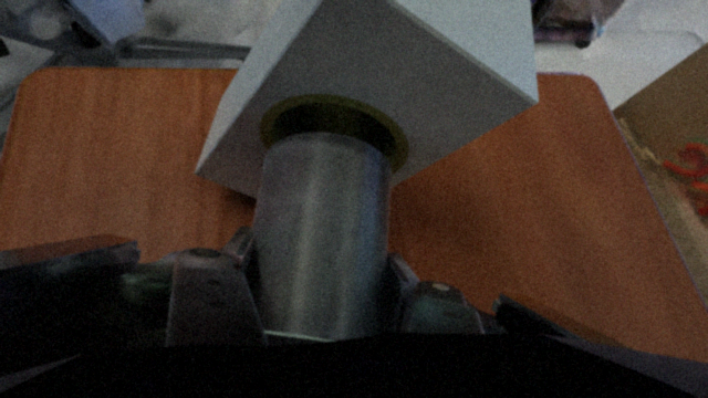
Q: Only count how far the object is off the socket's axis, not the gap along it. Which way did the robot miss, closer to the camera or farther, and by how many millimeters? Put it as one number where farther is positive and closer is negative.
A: +2.5 mm

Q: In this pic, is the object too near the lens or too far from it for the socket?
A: Too far

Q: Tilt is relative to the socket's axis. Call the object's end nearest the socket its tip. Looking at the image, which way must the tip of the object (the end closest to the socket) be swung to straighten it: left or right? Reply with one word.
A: right

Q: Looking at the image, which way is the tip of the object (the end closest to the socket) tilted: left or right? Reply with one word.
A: left
